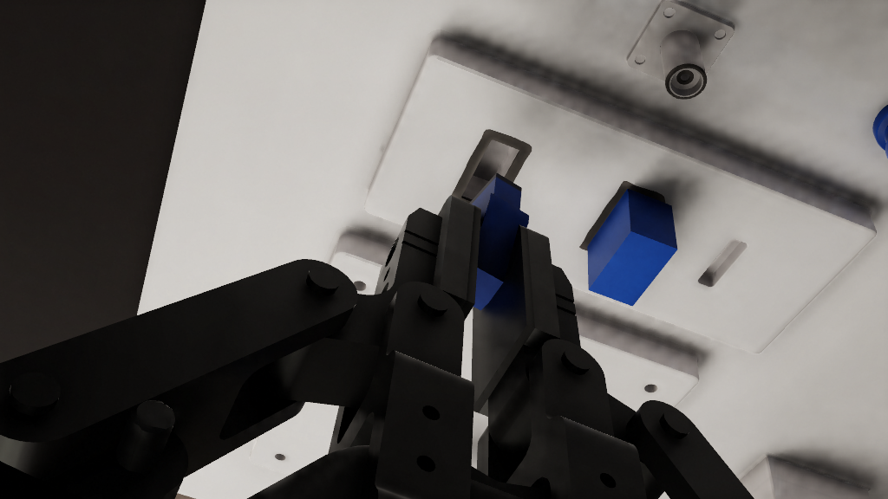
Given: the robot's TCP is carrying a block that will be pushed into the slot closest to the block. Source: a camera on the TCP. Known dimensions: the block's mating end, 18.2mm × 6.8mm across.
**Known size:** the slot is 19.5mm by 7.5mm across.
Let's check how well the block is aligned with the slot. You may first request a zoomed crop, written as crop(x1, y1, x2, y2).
crop(350, 80, 580, 310)
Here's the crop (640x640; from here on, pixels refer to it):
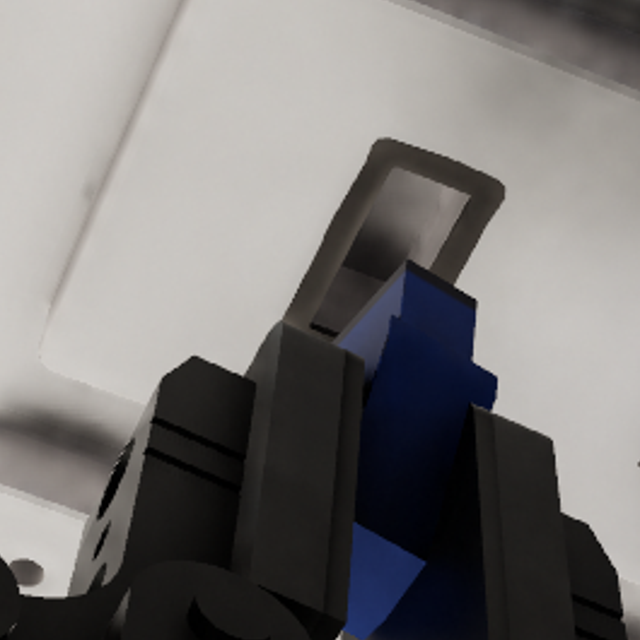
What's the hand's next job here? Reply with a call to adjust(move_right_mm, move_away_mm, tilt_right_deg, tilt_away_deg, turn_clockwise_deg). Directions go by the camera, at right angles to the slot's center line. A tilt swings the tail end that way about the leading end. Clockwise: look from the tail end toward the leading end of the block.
adjust(0.1, 5.0, 1, 0, -11)
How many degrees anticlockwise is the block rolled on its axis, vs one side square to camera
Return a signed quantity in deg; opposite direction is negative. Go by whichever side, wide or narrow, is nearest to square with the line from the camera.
-28
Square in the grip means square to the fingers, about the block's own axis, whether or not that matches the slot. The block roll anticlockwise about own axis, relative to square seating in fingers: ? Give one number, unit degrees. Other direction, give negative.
-8
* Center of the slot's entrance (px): (388, 263)
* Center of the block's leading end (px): (377, 351)
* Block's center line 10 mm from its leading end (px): (366, 432)
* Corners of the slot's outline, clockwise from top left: (392, 164), (474, 195), (383, 357), (306, 328)
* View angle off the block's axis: 39 degrees
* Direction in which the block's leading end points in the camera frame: [0.12, -0.66, 0.74]
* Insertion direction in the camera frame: [0.11, -0.66, 0.74]
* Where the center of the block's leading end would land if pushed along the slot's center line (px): (392, 217)
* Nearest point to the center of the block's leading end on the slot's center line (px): (372, 398)
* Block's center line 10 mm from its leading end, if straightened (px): (368, 432)
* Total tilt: 1 degree
